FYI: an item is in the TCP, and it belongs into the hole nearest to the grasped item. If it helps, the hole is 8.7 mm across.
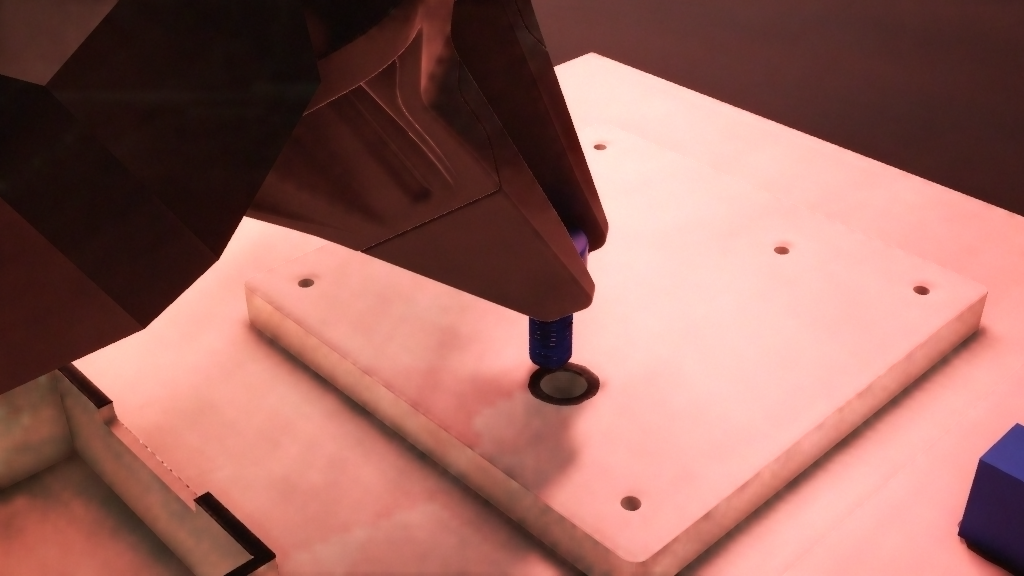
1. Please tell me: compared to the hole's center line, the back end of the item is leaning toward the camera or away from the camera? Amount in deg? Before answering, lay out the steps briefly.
Bottom at (550, 354)
10 mm back along its center line: (550, 315)
If it were straight, that would be at (551, 309)
The difference has a component of 5.3 px toward the camera
At about 3.15 px/mm, that's 5.3 / 3.15 = 1.7 mm
Its back end leans asin(1.7 / 10) = 10° that way, so its bottom points away from the camera
Answer: toward, 10°

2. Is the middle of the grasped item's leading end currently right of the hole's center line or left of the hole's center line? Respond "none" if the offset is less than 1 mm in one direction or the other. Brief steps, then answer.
Bottom at (550, 354), hole at (563, 383)
Gap along the axis ≈ 2.8 mm
Pushed straight in, it lands at (550, 366)
Its miss has a component of 13.8 px left
Scale that way ≈ 5.38 px/mm
Offset = 13.8 / 5.38 = 2.6 mm
Answer: left

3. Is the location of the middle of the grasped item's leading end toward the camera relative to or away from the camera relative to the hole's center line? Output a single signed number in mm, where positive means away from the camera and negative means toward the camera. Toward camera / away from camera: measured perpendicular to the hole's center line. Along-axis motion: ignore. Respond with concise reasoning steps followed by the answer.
Bottom at (550, 354), hole at (563, 383)
Gap along the axis ≈ 2.8 mm
Pushed straight in, it lands at (550, 366)
Its miss has a component of 16.6 px away from the camera
Scale that way ≈ 3.3 px/mm
Offset = 16.6 / 3.3 = 5.0 mm
Answer: 5.0
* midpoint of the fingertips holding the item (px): (575, 275)
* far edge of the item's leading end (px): (551, 338)
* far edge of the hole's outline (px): (564, 368)
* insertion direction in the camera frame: [0.00, 0.83, 0.55]
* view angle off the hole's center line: 52°
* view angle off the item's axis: 43°
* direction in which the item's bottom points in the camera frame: [0.02, 0.73, 0.69]
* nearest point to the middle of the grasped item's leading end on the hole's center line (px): (564, 370)
